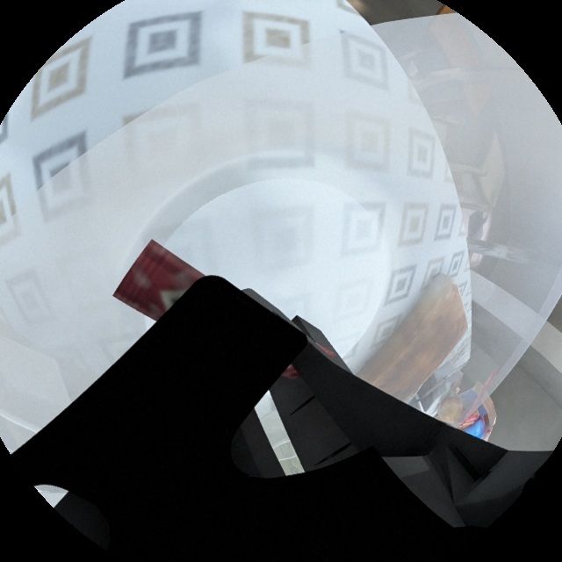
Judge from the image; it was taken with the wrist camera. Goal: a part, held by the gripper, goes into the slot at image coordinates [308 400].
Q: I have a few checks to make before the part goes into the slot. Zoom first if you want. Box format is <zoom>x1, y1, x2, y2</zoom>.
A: <zoom>100, 220, 390, 510</zoom>
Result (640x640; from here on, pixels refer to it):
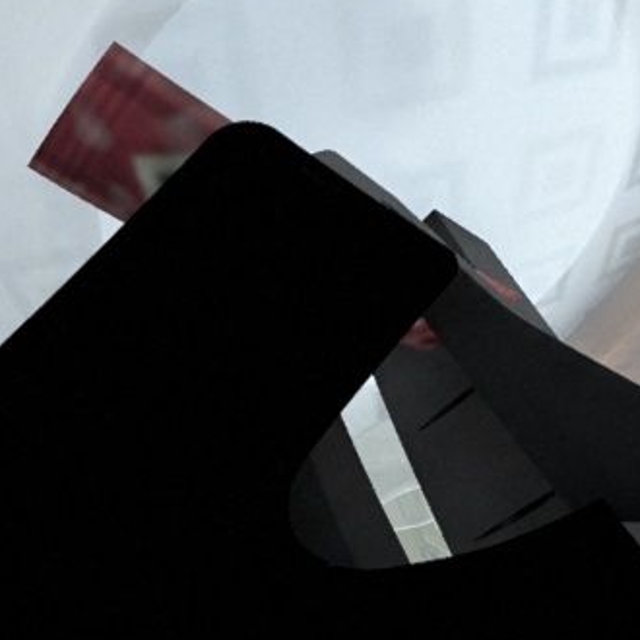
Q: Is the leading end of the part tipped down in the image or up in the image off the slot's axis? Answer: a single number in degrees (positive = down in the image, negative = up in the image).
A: 1
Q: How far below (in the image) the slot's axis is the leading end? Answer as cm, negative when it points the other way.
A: -1.64
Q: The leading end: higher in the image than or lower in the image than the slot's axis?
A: higher
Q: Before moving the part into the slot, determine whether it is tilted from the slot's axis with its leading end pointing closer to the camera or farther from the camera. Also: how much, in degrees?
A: 1° closer
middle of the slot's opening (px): (460, 398)
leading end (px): (472, 326)
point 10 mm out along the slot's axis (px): (433, 393)
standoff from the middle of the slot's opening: 0.47 cm
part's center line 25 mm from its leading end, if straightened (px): (396, 294)
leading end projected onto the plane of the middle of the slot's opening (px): (484, 330)
